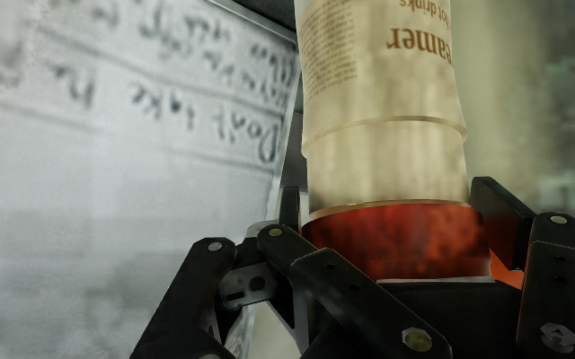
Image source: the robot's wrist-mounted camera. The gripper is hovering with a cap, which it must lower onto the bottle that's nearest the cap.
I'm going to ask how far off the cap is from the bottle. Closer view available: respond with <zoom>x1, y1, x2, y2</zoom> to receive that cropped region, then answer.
<zoom>235, 0, 575, 340</zoom>
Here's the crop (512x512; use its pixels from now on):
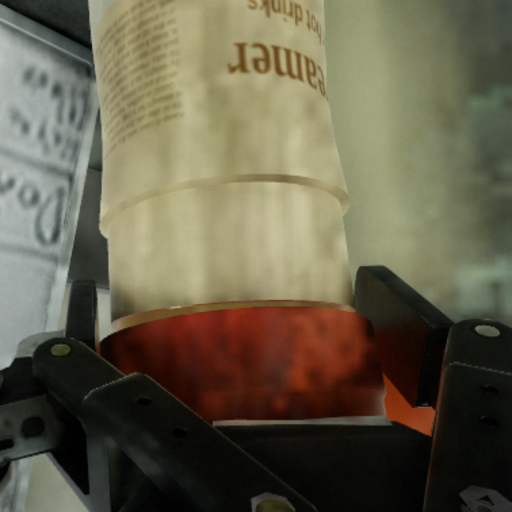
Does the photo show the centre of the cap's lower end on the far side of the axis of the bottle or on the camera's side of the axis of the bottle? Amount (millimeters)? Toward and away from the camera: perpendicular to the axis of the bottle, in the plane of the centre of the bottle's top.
Hard to tell from this view: somewhere between 8 mm to the camera's side and 4 mm to the far side. I'd look again from closer, or from another side.
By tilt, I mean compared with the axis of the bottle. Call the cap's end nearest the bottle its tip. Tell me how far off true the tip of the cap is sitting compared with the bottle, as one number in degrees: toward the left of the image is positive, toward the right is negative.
2°
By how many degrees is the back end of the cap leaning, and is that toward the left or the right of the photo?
2°, toward the right.
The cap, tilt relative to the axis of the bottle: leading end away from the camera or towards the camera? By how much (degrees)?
away, 5°
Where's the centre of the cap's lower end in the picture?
(227, 340)
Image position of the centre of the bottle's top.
(225, 322)
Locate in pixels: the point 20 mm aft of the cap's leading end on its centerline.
(236, 412)
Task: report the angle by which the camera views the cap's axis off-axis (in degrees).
79°
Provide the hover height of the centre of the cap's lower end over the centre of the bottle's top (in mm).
6 mm
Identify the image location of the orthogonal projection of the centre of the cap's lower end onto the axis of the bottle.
(227, 342)
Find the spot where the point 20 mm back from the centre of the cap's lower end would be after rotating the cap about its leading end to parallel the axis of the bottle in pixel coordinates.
(233, 413)
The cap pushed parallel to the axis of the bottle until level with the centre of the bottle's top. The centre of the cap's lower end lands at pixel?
(225, 320)
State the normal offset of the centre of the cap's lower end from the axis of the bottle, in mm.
4 mm
